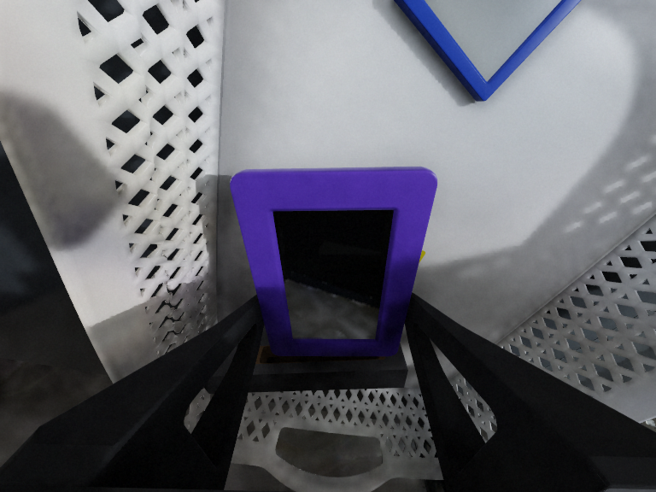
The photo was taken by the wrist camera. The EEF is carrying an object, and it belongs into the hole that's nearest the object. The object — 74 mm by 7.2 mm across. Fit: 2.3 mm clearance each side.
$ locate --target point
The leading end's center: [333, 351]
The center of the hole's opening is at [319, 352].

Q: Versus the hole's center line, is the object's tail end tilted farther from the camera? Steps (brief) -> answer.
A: Leading end at [333, 351]
50 mm back along its center line: [333, 288]
If it were straight, that would be at [327, 292]
The difference has a component of 2.7 px farther from the camera
At about 1.5 px/mm, that's 2.7 / 1.5 = 1.8 mm
Its tail end leans asin(1.8 / 50) = 2° that way, so its leading end points closer to the camera
=> yes

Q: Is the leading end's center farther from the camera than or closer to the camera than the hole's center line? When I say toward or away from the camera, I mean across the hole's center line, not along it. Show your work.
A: Leading end at [333, 351], hole at [319, 352]
Gap along the axis ≈ 12.4 mm
Pushed straight in, it lands at [335, 362]
Its miss has a component of 13.1 px closer to the camera
Scale that way ≈ 1.5 px/mm
Offset = 13.1 / 1.5 = 8.7 mm
=> closer

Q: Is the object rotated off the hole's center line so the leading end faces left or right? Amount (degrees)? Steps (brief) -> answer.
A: Leading end at [333, 351]
50 mm back along its center line: [333, 288]
If it were straight, that would be at [327, 292]
The difference has a component of 6.4 px right
At about 2.08 px/mm, that's 6.4 / 2.08 = 3.1 mm
Its tail end leans asin(3.1 / 50) = 4° that way, so its leading end points left
=> left, 4°
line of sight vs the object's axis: 33°
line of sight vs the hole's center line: 31°
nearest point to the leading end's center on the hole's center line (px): [317, 341]
